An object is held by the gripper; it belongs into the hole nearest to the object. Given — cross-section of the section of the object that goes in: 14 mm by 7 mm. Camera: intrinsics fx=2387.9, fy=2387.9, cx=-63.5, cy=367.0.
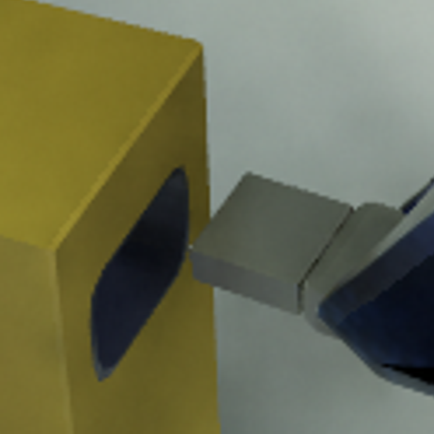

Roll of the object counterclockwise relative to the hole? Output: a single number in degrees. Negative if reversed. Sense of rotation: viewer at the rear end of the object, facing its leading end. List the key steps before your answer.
Across its leading end, its midline runs from (188, 264) to (247, 185)
Matched to the hole, that would run from (188, 261) to (247, 188)
So it's rolled about 4° counterclockwise
Answer: 4

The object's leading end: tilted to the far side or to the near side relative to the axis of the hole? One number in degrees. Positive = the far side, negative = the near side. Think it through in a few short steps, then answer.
Leading end at (218, 224)
10 mm back along its center line: (309, 254)
If it were straight, that would be at (312, 250)
The difference has a component of 1.7 px to the near side
At about 3.01 px/mm, that's 1.7 / 3.01 = 0.6 mm
Its rear end leans asin(0.6 / 10) = 3° that way, so its leading end points to the far side
Answer: 3

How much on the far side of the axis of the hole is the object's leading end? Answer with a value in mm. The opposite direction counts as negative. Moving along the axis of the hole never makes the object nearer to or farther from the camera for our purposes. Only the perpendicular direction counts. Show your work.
Leading end at (218, 224), hole at (141, 273)
Gap along the axis ≈ 4.4 mm
Pushed straight in, it lands at (177, 213)
Its miss has a component of 18.0 px to the far side
Scale that way ≈ 3.52 px/mm
Offset = 18.0 / 3.52 = 5.1 mm
Answer: 5.1
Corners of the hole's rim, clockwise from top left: (182, 162), (187, 257), (100, 385), (91, 290)
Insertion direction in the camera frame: [-0.87, -0.28, 0.41]
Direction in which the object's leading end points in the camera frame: [-0.83, -0.32, 0.46]
